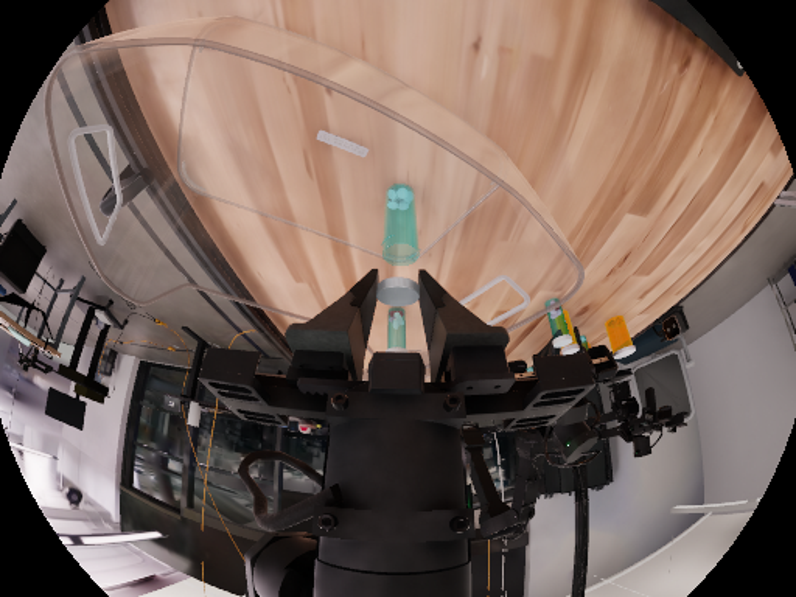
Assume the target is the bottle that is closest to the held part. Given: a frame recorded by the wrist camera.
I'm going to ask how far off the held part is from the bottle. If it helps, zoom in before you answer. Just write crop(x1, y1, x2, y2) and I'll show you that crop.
crop(300, 190, 460, 350)
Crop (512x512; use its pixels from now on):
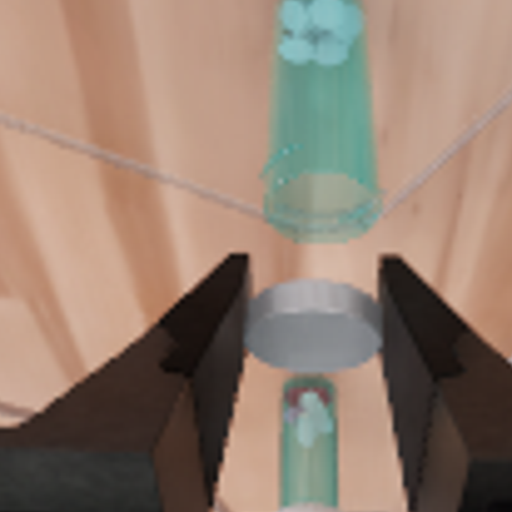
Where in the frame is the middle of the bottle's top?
[322, 209]
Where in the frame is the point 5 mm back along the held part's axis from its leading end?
[313, 337]
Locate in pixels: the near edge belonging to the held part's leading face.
[313, 278]
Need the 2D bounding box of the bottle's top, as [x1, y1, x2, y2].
[263, 169, 382, 245]
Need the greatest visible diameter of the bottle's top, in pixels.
119 px
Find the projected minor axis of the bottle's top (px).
75 px
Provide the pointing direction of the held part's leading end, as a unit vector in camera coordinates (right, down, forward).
[0.01, -0.89, 0.46]
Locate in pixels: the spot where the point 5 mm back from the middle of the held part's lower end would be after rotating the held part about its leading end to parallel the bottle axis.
[314, 336]
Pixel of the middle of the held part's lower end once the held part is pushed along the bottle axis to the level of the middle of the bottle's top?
[313, 245]
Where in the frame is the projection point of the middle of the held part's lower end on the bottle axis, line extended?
[323, 279]
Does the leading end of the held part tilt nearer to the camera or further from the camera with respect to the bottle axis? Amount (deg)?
nearer, 4 deg
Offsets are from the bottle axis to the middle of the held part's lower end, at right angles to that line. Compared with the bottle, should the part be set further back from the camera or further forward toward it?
Further forward
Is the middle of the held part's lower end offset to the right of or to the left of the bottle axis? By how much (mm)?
left, 1.9 mm
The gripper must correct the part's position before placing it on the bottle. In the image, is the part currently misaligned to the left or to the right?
To the left
